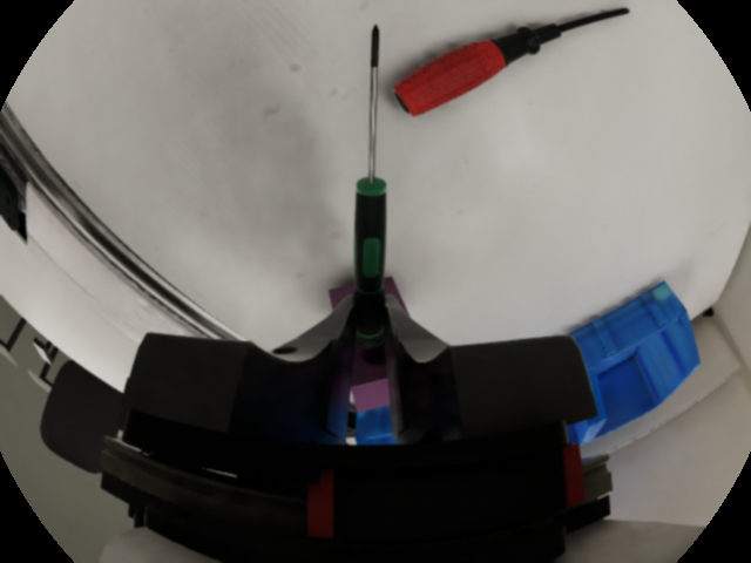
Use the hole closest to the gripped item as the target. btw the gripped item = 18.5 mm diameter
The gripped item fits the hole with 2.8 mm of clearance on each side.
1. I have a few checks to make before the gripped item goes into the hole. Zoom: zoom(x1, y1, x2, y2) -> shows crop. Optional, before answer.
zoom(270, 230, 450, 410)
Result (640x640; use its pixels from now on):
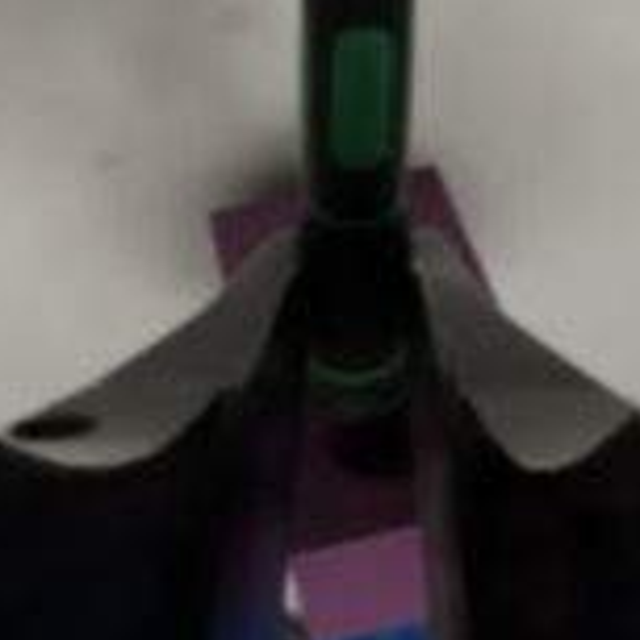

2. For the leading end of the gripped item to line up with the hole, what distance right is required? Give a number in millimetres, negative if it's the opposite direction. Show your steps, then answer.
Leading end at (351, 377), hole at (385, 417)
Gap along the axis ≈ 9.6 mm
Pushed straight in, it lands at (354, 409)
Its miss has a component of 30.4 px left
Scale that way ≈ 5.88 px/mm
Offset = 30.4 / 5.88 = 5.2 mm
=> 5.2

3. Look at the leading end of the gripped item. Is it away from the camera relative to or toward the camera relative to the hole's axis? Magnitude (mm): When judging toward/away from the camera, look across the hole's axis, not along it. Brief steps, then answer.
Leading end at (351, 377), hole at (385, 417)
Gap along the axis ≈ 9.6 mm
Pushed straight in, it lands at (354, 409)
Its miss has a component of 10.7 px away from the camera
Scale that way ≈ 4.88 px/mm
Offset = 10.7 / 4.88 = 2.2 mm
=> Away, 2.2 mm

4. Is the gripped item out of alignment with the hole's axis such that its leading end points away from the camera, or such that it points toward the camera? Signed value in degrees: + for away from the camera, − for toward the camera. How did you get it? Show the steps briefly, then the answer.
If it were straight, the gripped item would be seen about 35° from end-on
It's seen about 30° from end-on
Its back end leans 35 - 30 = 5° toward the camera, so its leading end points away from the camera
=> 5

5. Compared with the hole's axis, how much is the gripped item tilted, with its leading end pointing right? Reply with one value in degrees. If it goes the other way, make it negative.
-3

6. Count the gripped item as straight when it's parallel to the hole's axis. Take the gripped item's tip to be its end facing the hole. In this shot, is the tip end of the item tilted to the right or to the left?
It's tilted to the left.

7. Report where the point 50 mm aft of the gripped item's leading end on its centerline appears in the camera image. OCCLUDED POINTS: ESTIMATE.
(354, 177)

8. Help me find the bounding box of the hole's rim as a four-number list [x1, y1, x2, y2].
[314, 360, 456, 478]

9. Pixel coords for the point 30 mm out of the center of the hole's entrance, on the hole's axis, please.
(379, 308)

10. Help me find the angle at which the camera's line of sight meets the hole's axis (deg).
32 degrees

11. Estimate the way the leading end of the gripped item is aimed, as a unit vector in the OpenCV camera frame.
[-0.03, 0.65, 0.76]

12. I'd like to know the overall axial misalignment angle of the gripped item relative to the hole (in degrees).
6 degrees
